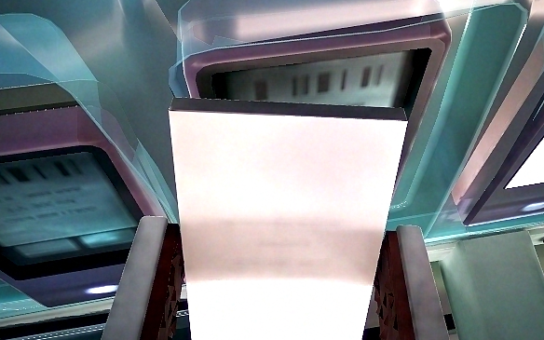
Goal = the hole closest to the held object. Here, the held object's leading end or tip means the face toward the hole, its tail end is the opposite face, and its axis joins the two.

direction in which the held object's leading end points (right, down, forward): [-0.05, -0.59, 0.80]
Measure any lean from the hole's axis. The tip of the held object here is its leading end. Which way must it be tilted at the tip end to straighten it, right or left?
left
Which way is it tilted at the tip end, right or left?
right
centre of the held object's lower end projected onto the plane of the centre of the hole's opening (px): x=269, y=150
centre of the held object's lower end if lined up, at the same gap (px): x=335, y=231
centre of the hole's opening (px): x=317, y=150
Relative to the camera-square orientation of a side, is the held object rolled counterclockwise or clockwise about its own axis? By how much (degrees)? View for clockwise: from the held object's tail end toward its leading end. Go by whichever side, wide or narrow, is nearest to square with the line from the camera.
1.7° clockwise
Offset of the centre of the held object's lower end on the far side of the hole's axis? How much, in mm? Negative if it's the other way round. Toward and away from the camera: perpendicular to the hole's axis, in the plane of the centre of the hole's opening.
-4.5
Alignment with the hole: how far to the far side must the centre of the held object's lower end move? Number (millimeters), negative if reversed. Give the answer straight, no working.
4.5
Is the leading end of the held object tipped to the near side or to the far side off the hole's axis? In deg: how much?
24.9° to the far side
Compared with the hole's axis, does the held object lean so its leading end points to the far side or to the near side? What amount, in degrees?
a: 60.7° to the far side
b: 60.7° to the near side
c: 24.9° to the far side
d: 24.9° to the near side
c
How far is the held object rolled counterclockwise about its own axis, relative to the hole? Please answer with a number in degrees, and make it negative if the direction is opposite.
-4.9
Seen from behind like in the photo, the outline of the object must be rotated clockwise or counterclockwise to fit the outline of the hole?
counterclockwise
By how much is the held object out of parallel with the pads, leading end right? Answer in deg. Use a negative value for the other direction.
-0.4
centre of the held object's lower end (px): x=283, y=234
